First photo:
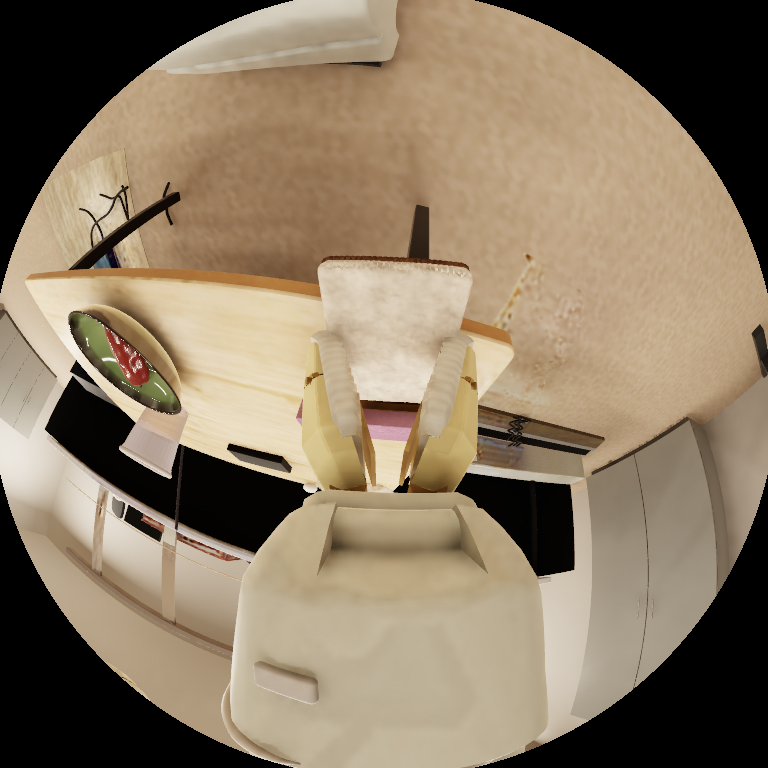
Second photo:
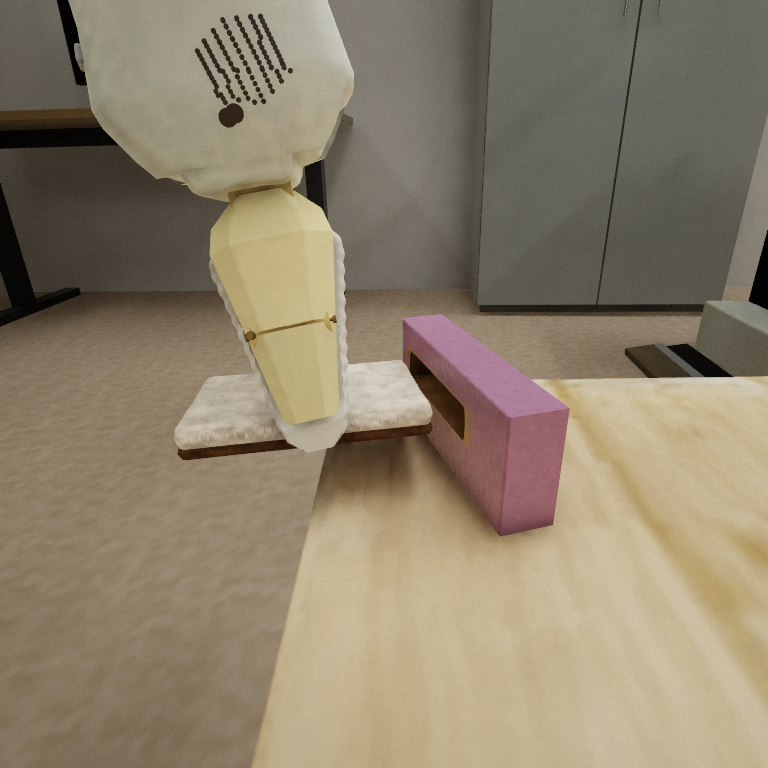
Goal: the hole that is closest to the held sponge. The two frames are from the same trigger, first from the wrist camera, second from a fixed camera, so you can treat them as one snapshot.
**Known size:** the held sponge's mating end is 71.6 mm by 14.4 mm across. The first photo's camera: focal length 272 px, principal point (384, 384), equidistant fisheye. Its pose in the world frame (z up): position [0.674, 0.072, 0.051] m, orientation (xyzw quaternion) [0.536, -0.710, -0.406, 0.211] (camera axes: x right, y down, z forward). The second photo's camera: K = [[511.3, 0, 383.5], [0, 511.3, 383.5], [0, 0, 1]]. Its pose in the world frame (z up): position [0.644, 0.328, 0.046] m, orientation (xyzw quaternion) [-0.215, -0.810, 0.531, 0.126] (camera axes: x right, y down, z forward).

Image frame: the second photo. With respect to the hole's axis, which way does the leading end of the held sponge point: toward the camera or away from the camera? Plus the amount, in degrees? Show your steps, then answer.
If it were straight, the held sponge would be seen about 73° from end-on
It's seen about 80° from end-on
Its rear end leans 80 - 73 = 7° away from the camera, so its leading end points toward the camera
Answer: toward, 7°
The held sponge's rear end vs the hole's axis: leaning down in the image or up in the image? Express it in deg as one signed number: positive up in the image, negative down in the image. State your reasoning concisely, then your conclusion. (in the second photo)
Leading end at (418, 392)
50 mm back along its center line: (314, 402)
If it were straight, that would be at (315, 406)
The difference has a component of 4.5 px up in the image
At about 2.15 px/mm, that's 4.5 / 2.15 = 2.1 mm
Its rear end leans asin(2.1 / 50) = 2° that way, so its leading end points down in the image
Answer: +2
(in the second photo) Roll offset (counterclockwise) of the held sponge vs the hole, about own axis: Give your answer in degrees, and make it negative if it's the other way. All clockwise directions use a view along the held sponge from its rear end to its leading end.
+6
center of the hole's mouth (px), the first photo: (390, 401)
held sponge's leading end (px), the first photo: (389, 395)
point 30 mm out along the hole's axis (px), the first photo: (385, 376)
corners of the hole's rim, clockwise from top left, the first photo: (346, 389), (439, 394), (438, 413), (341, 407)
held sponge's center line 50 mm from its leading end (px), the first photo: (391, 346)
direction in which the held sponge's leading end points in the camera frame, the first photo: [-0.01, 0.60, 0.80]
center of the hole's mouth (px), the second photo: (433, 390)
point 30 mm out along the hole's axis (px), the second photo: (374, 398)
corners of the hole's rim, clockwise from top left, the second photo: (409, 349), (465, 407), (463, 442), (409, 377)
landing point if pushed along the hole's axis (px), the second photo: (433, 390)
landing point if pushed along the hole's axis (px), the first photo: (390, 401)
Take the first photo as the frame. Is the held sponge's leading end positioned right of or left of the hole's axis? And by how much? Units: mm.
left, 0.1 mm
